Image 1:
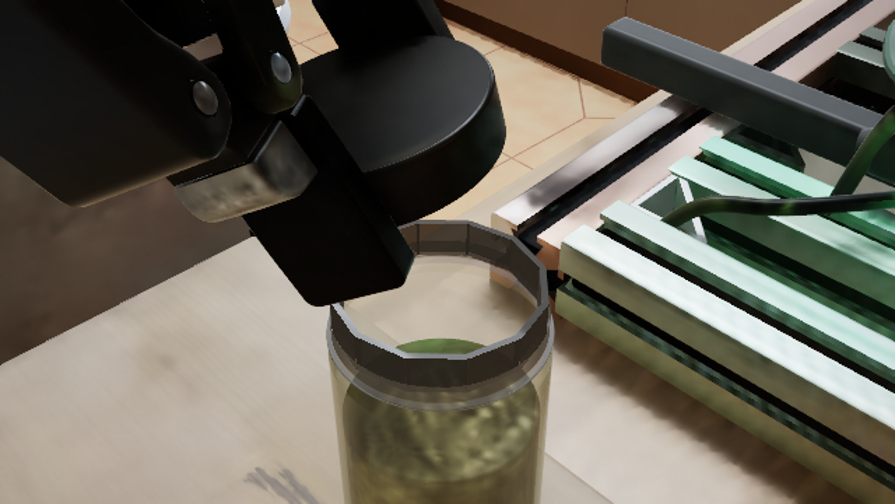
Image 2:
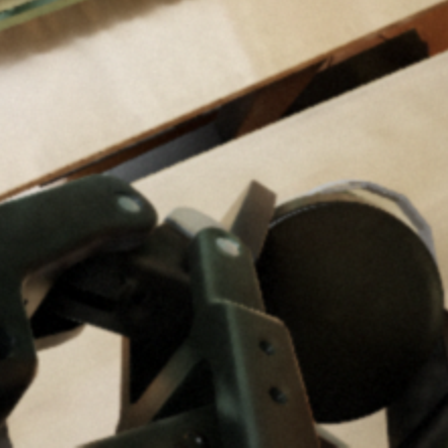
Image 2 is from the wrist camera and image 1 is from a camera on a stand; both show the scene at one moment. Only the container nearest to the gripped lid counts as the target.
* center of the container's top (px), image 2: (362, 262)

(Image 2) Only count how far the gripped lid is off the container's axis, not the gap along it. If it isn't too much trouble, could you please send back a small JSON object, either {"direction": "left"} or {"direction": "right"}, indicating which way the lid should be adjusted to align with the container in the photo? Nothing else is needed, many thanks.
{"direction": "right"}

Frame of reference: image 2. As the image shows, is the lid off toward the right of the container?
No

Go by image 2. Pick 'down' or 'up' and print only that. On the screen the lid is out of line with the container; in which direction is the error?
down
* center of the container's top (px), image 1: (439, 283)
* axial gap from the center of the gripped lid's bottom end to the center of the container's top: 23 mm
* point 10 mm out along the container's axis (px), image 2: (371, 263)
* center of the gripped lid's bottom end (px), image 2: (327, 298)
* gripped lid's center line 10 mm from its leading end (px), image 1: (366, 111)

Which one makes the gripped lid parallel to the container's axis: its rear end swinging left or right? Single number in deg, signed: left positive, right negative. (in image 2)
-3.0

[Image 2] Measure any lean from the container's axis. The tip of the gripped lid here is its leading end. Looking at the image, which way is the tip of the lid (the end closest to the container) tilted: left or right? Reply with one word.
right
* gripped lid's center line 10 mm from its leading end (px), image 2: (333, 310)

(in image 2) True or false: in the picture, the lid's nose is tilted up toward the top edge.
True

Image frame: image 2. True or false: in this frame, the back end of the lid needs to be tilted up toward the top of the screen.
True
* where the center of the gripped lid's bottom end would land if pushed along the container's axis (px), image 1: (384, 249)
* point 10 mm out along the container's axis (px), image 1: (438, 244)
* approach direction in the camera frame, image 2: [-0.26, 0.15, 0.95]
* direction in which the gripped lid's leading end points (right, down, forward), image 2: [-0.21, -0.05, 0.98]
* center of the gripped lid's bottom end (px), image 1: (379, 154)
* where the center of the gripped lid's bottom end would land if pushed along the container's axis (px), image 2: (310, 291)

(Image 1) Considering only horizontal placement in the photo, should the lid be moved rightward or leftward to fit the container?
It should be moved rightward.

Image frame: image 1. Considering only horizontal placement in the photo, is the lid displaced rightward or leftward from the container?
It's displaced leftward.
